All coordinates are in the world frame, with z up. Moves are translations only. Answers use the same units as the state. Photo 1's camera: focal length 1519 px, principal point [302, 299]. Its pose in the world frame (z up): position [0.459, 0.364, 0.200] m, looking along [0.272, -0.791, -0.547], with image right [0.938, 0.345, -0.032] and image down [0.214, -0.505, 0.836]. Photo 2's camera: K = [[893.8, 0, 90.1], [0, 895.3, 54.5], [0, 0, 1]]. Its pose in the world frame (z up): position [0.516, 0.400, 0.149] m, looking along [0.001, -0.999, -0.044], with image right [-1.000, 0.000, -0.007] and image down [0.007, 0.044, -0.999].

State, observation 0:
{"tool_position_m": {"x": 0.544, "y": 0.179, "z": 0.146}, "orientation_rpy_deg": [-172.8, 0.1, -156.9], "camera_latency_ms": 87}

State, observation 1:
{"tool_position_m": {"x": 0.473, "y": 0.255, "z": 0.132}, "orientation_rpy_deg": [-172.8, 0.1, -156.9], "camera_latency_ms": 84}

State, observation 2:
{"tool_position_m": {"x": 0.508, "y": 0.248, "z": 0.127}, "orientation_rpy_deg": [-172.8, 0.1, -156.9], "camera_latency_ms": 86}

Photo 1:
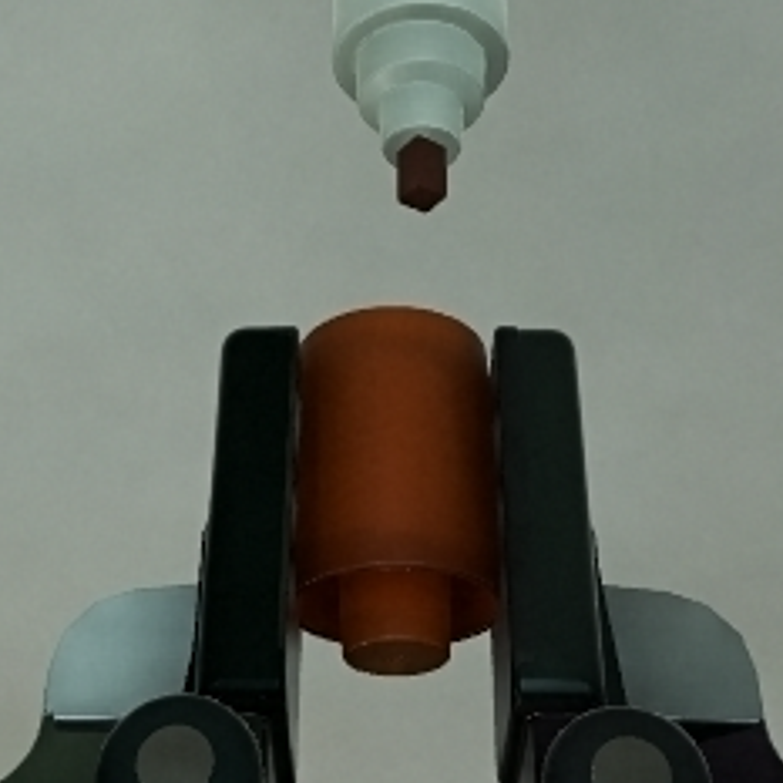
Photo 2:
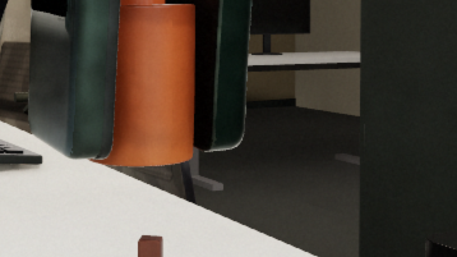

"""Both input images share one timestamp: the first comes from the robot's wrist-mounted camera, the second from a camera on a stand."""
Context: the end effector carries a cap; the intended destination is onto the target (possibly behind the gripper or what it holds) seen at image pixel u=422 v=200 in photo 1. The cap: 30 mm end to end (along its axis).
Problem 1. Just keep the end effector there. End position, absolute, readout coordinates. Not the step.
{"x": 0.508, "y": 0.248, "z": 0.127}
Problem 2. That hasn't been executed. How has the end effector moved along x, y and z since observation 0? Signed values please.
{"x": -0.036, "y": 0.069, "z": -0.019}
